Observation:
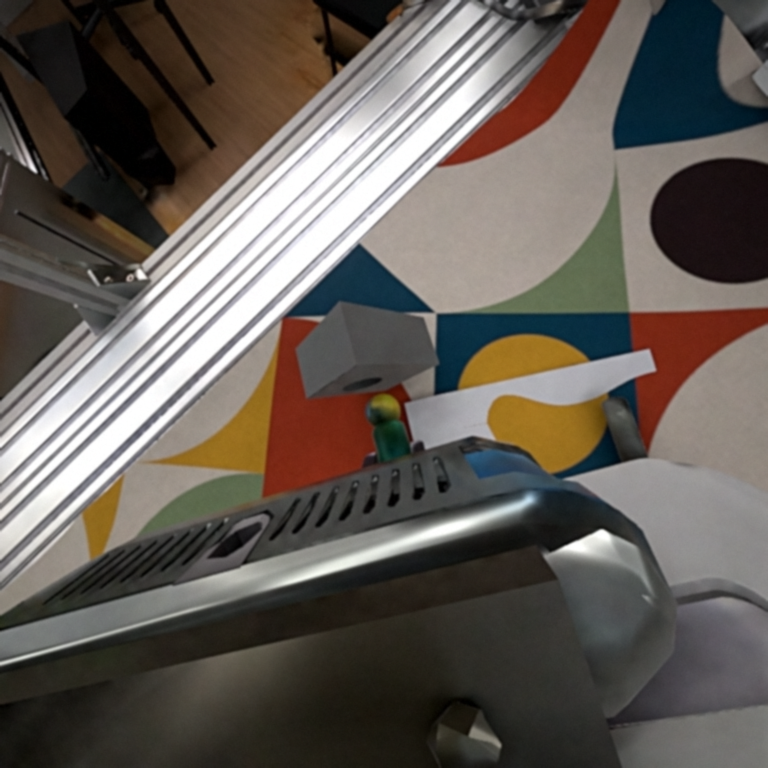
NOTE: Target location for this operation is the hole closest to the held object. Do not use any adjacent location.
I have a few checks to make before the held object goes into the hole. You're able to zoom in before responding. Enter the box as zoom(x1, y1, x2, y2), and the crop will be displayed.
zoom(300, 360, 440, 500)
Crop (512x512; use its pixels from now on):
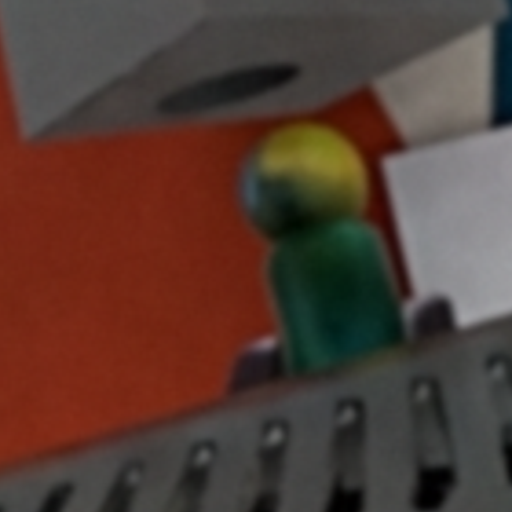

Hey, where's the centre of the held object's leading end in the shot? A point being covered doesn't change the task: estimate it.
x=285, y=129

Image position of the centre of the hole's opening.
x=229, y=89

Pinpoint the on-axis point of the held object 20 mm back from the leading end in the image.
x=312, y=221

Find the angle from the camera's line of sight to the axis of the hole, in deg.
77

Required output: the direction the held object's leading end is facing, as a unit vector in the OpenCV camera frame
[-0.28, -0.91, 0.31]

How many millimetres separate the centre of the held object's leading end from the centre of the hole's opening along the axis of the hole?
11 mm

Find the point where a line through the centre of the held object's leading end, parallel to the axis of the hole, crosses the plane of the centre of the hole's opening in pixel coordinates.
x=271, y=78

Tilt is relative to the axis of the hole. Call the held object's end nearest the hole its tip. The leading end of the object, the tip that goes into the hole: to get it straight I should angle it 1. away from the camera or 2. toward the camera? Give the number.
2

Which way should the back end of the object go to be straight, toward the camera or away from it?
Away from the camera, by 7°.

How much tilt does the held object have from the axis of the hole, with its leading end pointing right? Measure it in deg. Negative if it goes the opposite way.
-1

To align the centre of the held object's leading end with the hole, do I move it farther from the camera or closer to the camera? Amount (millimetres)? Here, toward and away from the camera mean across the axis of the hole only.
Hard to tell from this view: somewhere between 10 mm closer and 5 mm farther. I'd look again from closer, or from another side.

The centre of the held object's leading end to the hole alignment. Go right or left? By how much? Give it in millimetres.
9 mm left

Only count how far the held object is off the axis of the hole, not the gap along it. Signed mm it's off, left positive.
-9 mm
